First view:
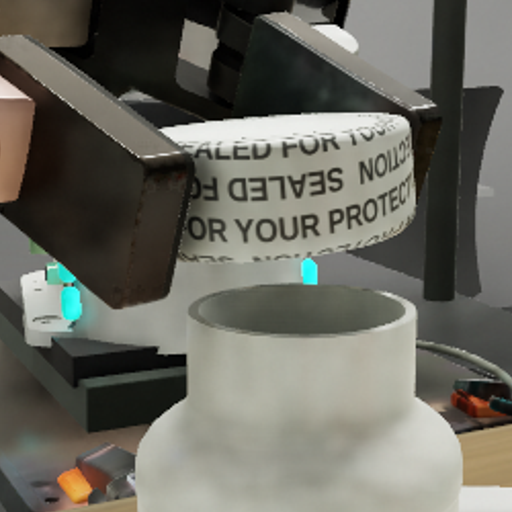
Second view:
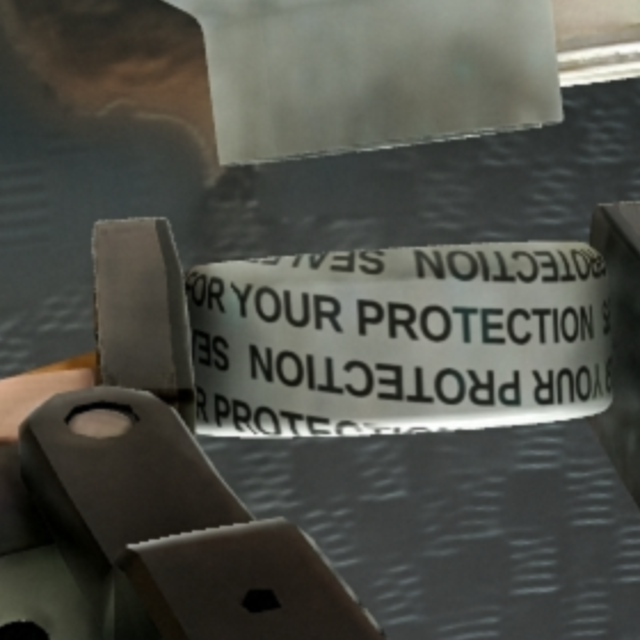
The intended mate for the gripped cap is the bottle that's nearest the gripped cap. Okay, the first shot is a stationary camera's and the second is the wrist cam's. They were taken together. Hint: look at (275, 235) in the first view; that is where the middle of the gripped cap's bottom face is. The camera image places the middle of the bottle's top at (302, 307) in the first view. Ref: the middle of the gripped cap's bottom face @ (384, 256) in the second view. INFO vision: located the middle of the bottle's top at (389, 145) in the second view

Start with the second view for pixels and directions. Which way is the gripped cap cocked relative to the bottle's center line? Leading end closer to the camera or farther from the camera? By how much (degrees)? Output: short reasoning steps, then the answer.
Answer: If it were straight, the gripped cap would be seen about 92° from end-on
It's seen about 88° from end-on
Its back end leans 92 - 88 = 4° closer to the camera, so its leading end points farther from the camera
=> 4° farther
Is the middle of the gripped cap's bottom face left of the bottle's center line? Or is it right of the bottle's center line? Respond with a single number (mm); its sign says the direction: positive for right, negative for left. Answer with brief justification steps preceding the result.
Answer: Leading end at (384, 256), bottle at (389, 145)
Gap along the axis ≈ 10.1 mm
Pushed straight on, it lands at (372, 146)
Its miss has a component of 16.9 px left
Scale that way ≈ 10.91 px/mm
Offset = 16.9 / 10.91 = 1.5 mm
=> -1.5
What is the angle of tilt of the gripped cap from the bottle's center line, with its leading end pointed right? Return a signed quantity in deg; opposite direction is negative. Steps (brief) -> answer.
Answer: Leading end at (384, 256)
10 mm back along its center line: (390, 364)
If it were straight, that would be at (396, 363)
The difference has a component of 5.8 px left
At about 10.91 px/mm, that's 5.8 / 10.91 = 0.5 mm
Its back end leans asin(0.5 / 10) = 3° that way, so its leading end points right
=> 3
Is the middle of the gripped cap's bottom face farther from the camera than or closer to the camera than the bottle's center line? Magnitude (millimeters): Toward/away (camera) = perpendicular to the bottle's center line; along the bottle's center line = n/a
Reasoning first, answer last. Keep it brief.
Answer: The second view: leading end at (384, 256), bottle at (389, 145)
The first view: leading end at (275, 235), bottle at (302, 307)
Let g be the gap along the axis, d the offset away from the second view's camera, and s the offset to the right in the second view
s ≈ -1.6 mm
In the second view it looks 10.0 mm out along the axis: 1.0 g + 0.02 d = 10.0
In the first view it looks -3.9 mm across the axis (right is positive): 0.81 d + 0.58 s = -3.9
Solving: g = 10.1 mm, d = -3.7 mm
=> 3.7 mm closer
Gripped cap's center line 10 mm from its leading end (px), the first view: (269, 164)
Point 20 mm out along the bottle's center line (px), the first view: (304, 166)
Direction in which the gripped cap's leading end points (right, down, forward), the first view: [0.06, 0.98, 0.16]
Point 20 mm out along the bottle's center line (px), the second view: (412, 356)
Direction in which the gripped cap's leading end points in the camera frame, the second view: [-0.06, -1.00, -0.03]
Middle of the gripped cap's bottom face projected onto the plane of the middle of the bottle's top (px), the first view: (275, 305)
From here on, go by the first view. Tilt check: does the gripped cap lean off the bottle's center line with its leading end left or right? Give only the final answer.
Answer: Right
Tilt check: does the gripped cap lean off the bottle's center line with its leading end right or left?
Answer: Right
